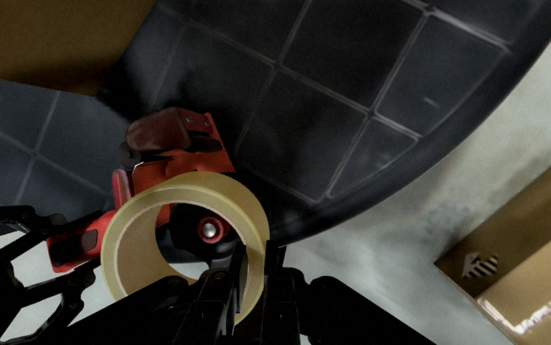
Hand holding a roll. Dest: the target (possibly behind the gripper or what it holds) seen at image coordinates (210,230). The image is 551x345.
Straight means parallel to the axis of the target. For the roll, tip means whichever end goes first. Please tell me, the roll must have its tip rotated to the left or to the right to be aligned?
To the right.
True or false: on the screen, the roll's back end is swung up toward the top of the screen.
False
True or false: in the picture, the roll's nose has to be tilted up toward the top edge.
False
